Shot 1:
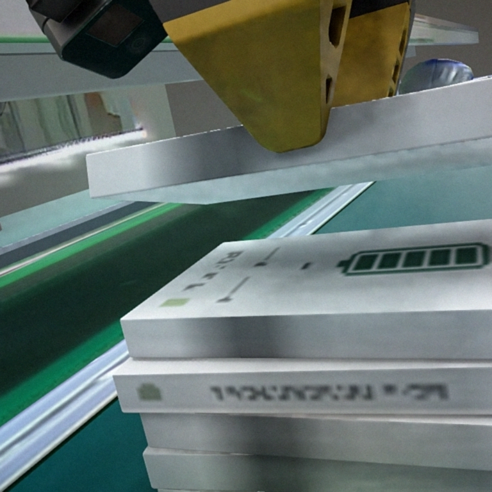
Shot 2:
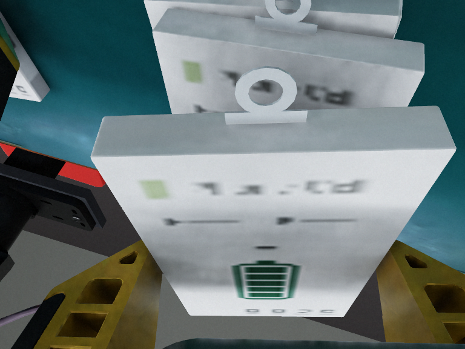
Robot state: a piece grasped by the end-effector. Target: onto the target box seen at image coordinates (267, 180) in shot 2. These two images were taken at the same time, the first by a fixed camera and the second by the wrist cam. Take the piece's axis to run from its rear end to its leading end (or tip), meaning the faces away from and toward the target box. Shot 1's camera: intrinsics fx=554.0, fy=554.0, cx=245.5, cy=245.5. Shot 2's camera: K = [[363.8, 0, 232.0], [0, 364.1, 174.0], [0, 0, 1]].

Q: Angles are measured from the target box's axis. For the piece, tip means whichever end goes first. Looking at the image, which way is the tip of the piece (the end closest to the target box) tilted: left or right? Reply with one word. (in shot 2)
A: left
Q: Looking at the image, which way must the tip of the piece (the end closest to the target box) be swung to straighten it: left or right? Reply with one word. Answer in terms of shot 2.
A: right
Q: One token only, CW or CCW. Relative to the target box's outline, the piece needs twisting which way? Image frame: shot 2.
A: CW
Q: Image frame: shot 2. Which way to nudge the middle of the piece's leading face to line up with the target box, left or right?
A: left
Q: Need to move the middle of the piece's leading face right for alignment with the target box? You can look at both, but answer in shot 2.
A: no
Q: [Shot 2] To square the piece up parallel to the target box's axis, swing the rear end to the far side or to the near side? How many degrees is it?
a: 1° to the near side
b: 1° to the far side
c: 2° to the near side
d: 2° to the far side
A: d
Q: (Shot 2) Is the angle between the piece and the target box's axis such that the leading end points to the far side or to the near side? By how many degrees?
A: far side, 2°
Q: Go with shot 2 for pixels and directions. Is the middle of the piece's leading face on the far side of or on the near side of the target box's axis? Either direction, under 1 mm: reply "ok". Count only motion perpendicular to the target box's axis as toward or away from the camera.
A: near side
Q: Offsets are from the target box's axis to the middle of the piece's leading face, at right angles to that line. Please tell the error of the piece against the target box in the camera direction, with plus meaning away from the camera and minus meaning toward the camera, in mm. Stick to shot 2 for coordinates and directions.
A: -4 mm
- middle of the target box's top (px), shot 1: [361, 262]
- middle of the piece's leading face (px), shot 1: [341, 176]
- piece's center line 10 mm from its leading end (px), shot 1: [337, 144]
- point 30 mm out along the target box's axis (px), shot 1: [347, 168]
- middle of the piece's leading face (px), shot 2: [264, 235]
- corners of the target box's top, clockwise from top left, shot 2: [149, 29], [427, 71], [330, 260], [198, 227]
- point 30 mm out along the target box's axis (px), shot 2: [250, 242]
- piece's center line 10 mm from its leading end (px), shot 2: [265, 260]
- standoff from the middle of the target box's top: 27 mm
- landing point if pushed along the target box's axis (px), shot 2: [279, 178]
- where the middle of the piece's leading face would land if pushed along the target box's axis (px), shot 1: [353, 257]
